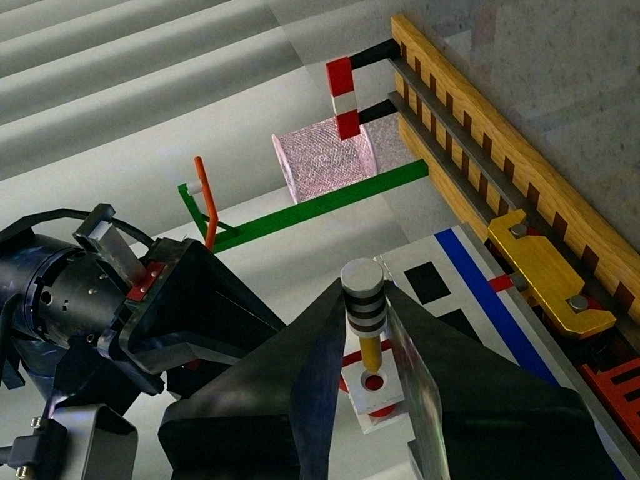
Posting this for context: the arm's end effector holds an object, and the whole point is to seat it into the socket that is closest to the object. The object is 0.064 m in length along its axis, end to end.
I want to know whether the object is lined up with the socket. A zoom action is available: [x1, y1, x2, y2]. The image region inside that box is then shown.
[320, 350, 420, 450]
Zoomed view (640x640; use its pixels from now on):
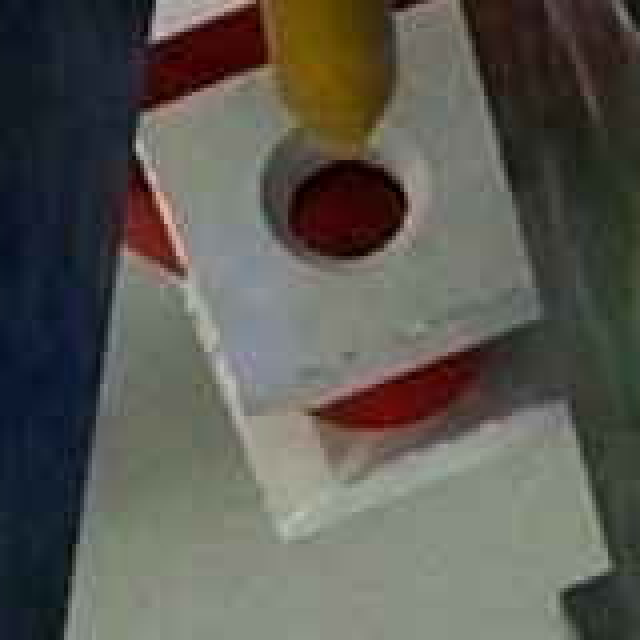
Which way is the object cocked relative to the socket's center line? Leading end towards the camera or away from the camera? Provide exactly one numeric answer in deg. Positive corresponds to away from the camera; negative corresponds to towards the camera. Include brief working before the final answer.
If it were straight, the object would be seen about 26° from end-on
It's seen about 29° from end-on
Its rear end leans 29 - 26 = 3° away from the camera, so its leading end points towards the camera
=> -3
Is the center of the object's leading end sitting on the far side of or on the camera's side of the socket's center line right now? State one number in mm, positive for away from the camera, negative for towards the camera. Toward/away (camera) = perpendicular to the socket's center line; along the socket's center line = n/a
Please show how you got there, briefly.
Leading end at (343, 135), socket at (343, 192)
Gap along the axis ≈ 13.8 mm
Pushed straight in, it lands at (358, 227)
Its miss has a component of 37.2 px towards the camera
Scale that way ≈ 13.87 px/mm
Offset = 37.2 / 13.87 = 2.7 mm
=> -2.7
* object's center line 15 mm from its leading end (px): (328, 12)
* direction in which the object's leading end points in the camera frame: [0.13, 0.68, 0.72]
